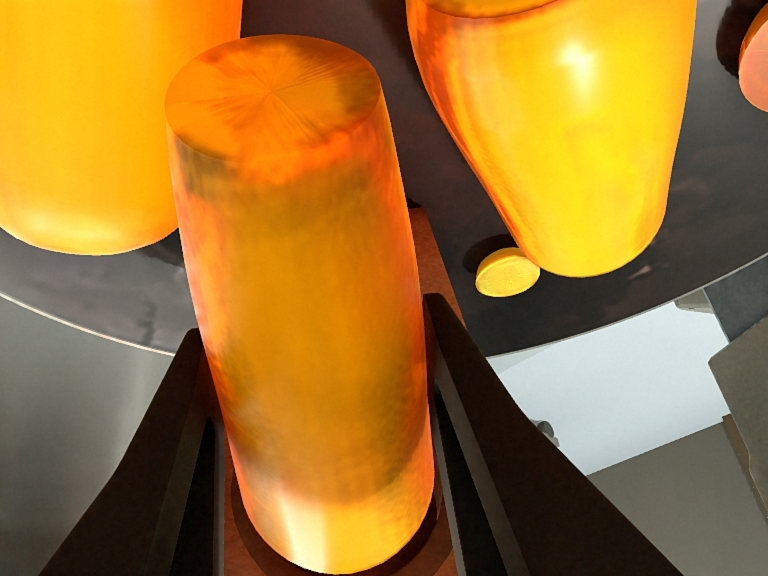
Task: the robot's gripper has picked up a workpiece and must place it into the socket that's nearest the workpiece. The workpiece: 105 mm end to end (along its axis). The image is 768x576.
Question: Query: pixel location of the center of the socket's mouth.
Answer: (348, 485)
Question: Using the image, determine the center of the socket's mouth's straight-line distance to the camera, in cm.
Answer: 17.4 cm
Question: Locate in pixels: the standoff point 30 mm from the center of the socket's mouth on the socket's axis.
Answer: (343, 433)
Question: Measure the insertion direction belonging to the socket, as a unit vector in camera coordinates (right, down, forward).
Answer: [0.00, 0.60, 0.80]
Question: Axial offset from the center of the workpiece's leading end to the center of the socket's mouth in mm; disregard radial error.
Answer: 9.1 mm
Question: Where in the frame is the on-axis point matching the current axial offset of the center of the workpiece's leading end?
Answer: (347, 470)
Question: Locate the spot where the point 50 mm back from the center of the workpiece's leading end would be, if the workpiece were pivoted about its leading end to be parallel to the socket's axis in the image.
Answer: (322, 364)
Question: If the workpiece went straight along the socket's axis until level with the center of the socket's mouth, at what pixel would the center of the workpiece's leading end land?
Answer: (339, 487)
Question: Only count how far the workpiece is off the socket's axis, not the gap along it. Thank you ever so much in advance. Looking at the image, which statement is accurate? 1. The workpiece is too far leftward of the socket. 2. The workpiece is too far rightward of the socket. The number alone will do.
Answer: 1
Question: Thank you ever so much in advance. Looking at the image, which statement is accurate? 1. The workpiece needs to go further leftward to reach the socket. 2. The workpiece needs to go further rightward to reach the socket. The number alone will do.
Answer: 2
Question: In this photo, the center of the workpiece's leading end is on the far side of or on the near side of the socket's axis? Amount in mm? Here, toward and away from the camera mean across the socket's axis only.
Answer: near side, 0.2 mm
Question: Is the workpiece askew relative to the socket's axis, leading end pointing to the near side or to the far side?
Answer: near side
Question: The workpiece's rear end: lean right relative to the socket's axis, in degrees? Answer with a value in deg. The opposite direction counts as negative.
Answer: 0
